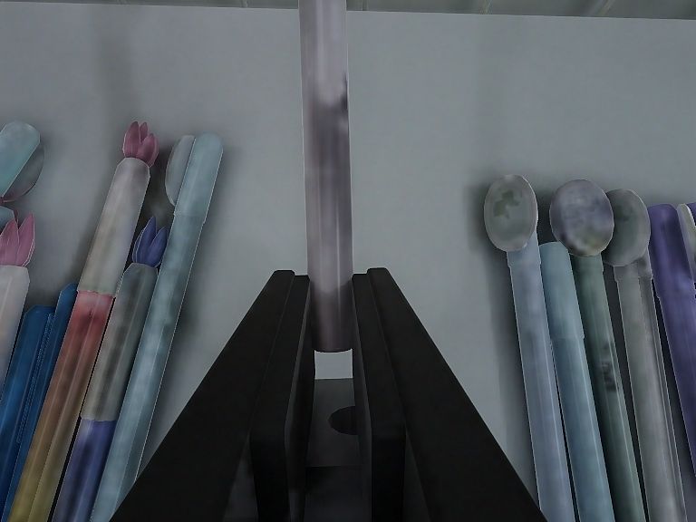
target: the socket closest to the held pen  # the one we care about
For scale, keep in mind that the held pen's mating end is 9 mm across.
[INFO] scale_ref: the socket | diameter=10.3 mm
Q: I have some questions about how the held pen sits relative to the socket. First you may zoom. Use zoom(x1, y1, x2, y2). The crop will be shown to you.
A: zoom(170, 200, 490, 520)
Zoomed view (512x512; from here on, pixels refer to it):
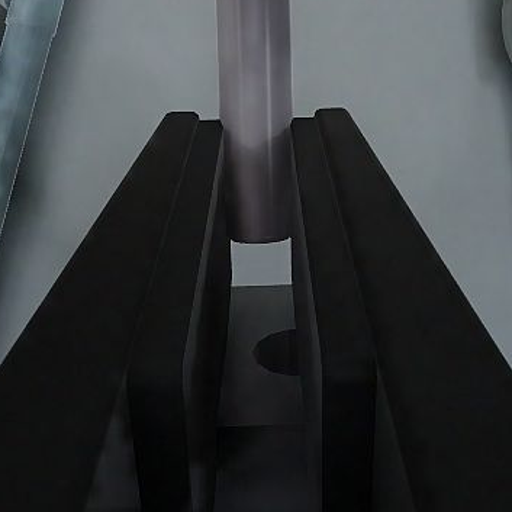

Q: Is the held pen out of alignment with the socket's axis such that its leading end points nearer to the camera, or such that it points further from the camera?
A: Nearer

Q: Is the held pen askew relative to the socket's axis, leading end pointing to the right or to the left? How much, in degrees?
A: 0°

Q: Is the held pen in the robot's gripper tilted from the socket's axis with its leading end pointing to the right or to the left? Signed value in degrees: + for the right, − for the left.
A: 0

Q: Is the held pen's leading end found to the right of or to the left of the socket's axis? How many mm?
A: 4 mm left

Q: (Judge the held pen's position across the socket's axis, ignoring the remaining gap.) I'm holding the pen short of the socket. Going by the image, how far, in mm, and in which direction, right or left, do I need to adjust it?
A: 4 mm, right

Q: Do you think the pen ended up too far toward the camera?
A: No

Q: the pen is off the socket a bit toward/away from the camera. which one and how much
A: away, 7 mm
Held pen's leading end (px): (260, 237)
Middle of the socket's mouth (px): (300, 350)
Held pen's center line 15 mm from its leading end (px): (256, 111)
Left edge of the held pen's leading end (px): (223, 238)
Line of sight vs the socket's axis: 63°
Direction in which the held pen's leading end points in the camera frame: [0.03, 1.00, -0.04]
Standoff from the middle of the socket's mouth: 10 mm
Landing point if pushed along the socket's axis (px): (262, 321)
